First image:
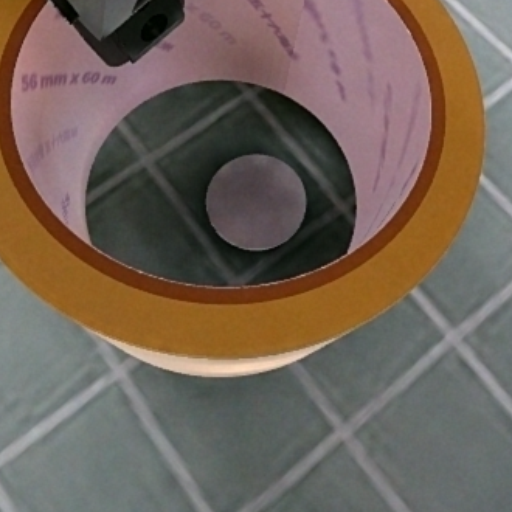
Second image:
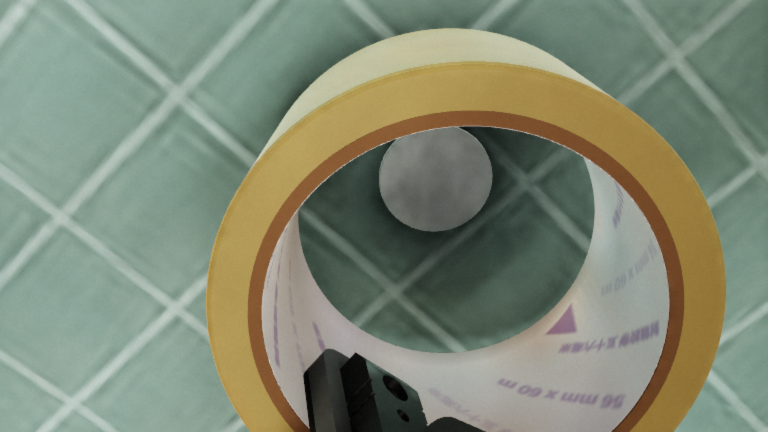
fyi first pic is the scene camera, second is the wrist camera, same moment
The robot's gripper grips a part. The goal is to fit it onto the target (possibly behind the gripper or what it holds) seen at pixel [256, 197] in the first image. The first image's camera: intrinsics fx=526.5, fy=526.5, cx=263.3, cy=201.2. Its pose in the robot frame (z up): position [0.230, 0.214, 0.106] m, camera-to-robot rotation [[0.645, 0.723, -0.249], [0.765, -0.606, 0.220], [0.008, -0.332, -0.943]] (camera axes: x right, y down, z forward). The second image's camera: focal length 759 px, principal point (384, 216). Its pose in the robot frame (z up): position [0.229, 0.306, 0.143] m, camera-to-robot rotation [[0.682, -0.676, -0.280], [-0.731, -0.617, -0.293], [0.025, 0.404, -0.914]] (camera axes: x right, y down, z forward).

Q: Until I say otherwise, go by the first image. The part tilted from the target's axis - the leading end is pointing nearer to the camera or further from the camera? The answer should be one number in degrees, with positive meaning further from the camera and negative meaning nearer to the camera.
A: -1

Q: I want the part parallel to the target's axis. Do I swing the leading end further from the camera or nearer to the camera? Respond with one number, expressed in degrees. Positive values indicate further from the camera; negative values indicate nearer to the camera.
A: 1

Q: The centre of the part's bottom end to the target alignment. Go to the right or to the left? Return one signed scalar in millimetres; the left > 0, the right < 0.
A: -9

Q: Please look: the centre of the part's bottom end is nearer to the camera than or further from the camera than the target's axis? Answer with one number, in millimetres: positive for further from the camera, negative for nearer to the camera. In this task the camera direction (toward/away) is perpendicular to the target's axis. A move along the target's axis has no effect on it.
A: 0

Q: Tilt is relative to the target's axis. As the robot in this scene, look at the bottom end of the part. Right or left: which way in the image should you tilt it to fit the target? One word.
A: right
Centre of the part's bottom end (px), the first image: (223, 195)
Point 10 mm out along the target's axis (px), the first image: (256, 184)
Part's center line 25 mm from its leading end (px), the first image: (225, 154)
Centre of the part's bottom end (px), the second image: (445, 222)
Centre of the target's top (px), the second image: (436, 182)
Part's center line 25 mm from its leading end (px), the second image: (452, 261)
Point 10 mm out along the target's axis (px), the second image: (440, 198)
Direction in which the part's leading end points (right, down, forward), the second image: [0.01, -0.34, 0.94]
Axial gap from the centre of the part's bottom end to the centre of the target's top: 5 mm
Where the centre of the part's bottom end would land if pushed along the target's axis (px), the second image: (443, 214)
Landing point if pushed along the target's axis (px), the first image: (225, 200)
